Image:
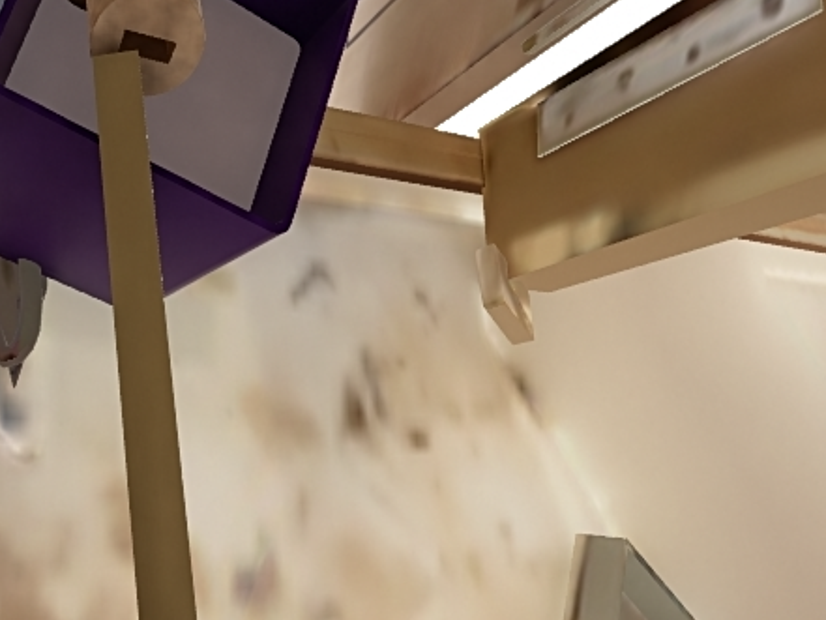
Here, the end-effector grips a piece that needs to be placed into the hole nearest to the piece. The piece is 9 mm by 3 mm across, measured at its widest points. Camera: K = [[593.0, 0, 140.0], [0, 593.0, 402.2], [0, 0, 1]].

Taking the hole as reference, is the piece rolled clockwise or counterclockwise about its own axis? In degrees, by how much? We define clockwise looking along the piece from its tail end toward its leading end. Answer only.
24° counterclockwise
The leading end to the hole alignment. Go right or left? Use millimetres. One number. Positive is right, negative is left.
6.4
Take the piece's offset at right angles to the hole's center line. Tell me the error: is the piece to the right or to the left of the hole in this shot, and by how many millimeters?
To the left, 6.4 millimeters
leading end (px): (116, 59)
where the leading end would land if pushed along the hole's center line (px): (115, 50)
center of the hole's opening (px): (147, 47)
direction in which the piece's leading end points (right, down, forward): [-0.09, -0.97, 0.23]
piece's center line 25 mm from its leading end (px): (126, 171)
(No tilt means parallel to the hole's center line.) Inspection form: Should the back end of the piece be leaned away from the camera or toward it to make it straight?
The back end should be leaned 10° toward the camera.
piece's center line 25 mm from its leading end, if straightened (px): (124, 155)
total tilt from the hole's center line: 10°
